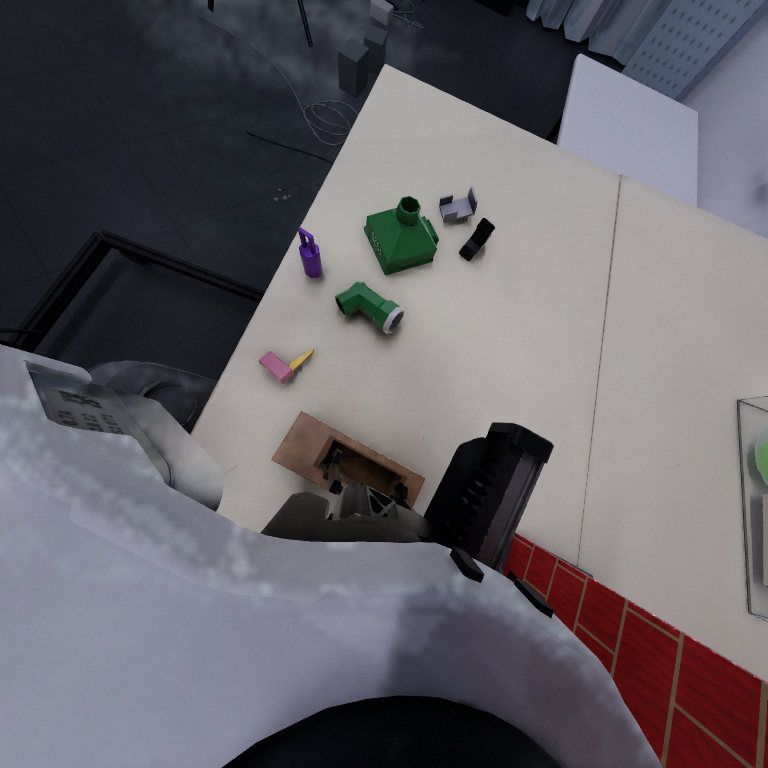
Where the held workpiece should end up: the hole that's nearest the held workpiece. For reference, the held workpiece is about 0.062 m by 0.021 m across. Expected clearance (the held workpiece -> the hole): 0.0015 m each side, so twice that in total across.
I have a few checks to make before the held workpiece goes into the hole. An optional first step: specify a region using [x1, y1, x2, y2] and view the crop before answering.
[260, 390, 440, 570]
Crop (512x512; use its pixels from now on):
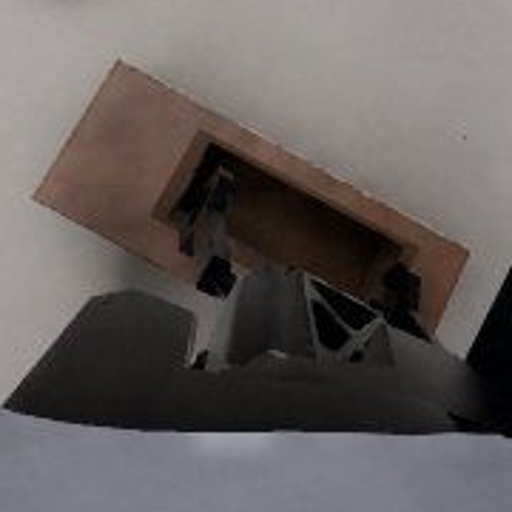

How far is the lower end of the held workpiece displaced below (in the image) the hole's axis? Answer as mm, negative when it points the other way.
3

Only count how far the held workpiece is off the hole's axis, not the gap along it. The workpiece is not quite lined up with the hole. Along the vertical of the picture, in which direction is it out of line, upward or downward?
Downward
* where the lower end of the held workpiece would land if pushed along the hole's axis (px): (294, 243)

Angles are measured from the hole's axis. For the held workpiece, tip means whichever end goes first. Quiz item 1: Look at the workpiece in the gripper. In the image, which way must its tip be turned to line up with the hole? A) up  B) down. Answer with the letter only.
B

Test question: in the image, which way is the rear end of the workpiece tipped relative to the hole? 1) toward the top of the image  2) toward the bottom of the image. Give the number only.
2
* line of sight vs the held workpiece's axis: 20°
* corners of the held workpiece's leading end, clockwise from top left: (209, 177), (397, 274), (378, 312), (186, 216)
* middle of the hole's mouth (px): (287, 232)
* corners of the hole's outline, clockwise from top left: (210, 141), (404, 245), (367, 325), (166, 218)
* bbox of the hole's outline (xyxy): [166, 141, 404, 325]
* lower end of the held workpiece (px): (295, 246)
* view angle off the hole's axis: 9°
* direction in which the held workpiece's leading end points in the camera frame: [-0.24, 0.05, 0.97]
